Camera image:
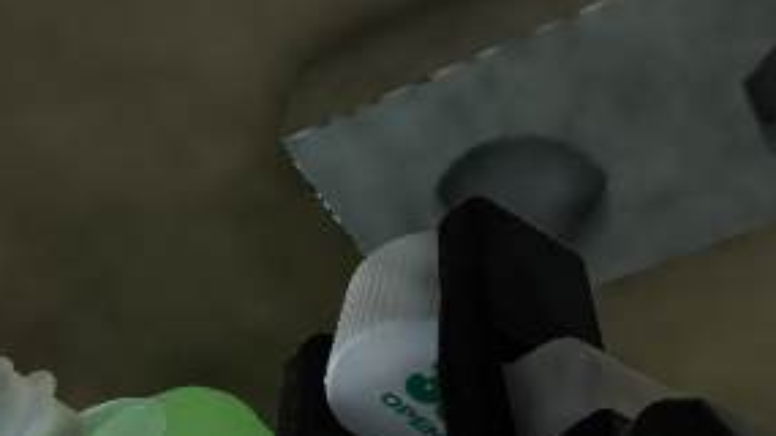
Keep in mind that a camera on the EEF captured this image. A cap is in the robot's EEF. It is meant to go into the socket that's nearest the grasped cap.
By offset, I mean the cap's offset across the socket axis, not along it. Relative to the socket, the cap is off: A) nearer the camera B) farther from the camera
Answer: A

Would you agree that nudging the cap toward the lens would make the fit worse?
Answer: Yes

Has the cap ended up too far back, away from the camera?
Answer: No

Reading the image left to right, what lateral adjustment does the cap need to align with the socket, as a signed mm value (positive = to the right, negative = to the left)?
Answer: +11.2 mm

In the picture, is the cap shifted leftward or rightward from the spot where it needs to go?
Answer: It's shifted leftward.

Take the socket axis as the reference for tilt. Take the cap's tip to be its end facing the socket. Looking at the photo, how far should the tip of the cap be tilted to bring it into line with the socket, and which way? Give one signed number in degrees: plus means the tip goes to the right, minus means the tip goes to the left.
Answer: -4.9°

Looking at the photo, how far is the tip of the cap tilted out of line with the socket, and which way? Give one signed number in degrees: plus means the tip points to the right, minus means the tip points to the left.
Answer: 4.9°
